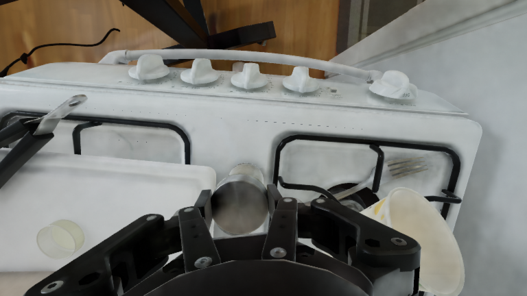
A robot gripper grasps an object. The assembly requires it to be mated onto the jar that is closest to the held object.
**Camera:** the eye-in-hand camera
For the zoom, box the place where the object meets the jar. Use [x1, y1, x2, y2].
[190, 120, 330, 260]
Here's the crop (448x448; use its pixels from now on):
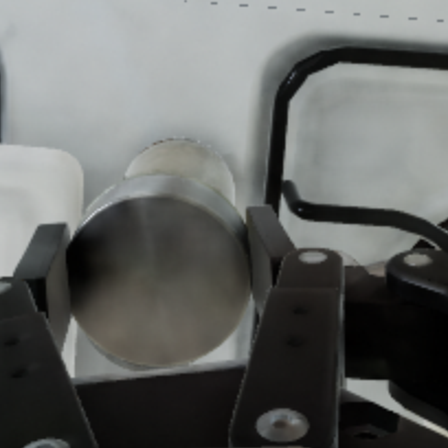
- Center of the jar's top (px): (150, 309)
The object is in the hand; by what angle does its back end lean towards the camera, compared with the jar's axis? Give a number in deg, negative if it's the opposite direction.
0.5
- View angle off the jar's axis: 30.8°
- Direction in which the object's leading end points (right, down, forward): [0.02, -0.20, 0.98]
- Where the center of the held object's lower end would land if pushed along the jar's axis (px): (164, 250)
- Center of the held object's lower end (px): (163, 256)
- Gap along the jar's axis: 3.8 mm
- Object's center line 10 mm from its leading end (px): (158, 275)
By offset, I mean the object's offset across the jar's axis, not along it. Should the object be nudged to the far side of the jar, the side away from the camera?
Yes
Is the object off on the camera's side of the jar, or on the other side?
the camera's side
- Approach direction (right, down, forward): [0.01, -0.21, 0.98]
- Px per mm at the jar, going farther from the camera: 3.4
